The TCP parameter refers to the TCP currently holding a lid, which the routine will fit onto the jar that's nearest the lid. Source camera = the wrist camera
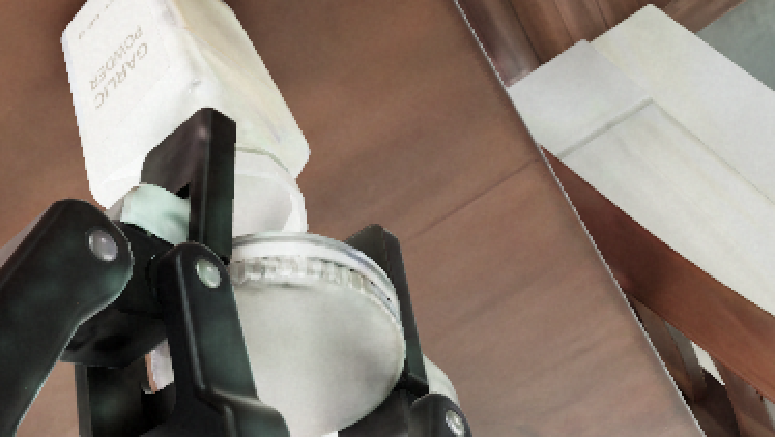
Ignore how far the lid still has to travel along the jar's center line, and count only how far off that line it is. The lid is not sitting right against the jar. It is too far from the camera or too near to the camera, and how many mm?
Too near to the camera, by 15.8 mm.
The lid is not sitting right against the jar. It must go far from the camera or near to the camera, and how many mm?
Far from the camera, by 15.8 mm.
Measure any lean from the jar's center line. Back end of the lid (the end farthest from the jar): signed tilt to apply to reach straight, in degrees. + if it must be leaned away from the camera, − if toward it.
5°
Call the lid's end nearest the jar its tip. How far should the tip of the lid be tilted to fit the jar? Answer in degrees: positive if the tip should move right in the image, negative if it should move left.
-11°
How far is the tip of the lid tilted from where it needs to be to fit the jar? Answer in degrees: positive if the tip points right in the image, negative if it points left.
+11°
